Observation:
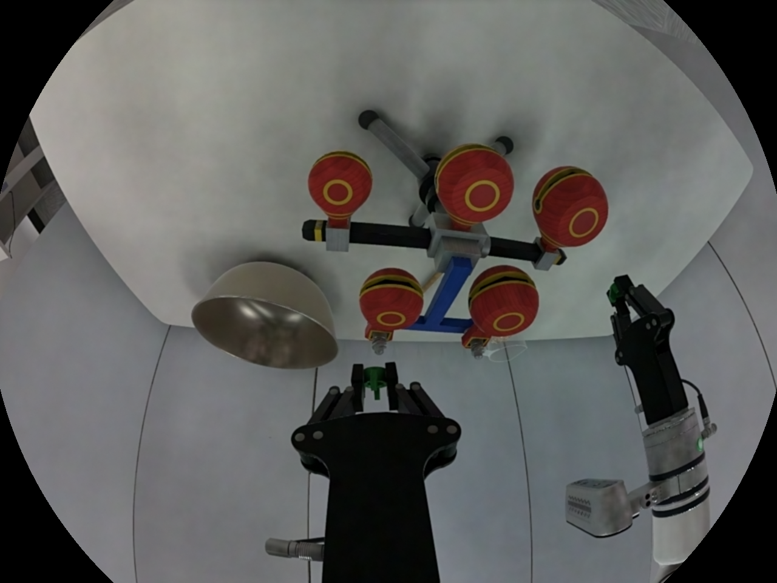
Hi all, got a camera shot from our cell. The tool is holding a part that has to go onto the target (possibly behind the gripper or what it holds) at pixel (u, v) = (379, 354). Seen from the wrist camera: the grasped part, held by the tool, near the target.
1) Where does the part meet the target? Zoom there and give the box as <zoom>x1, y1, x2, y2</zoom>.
<zoom>340, 320, 440, 420</zoom>
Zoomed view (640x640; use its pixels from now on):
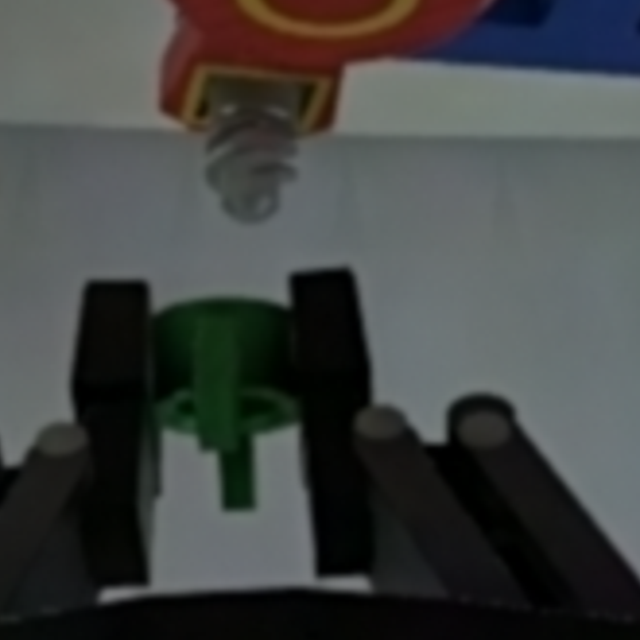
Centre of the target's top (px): (250, 217)
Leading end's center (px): (225, 322)
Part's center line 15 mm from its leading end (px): (228, 449)
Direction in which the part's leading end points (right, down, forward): [-0.04, -0.80, 0.60]
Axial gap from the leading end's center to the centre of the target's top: 13.1 mm
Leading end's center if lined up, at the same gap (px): (250, 323)
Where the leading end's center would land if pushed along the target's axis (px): (226, 216)
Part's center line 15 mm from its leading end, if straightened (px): (224, 449)
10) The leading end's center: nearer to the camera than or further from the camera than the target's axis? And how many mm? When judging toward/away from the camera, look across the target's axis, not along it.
0.0 mm
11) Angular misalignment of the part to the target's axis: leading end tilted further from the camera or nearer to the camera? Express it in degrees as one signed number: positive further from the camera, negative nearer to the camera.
1
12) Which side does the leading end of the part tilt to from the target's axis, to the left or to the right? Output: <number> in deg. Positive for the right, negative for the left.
-2
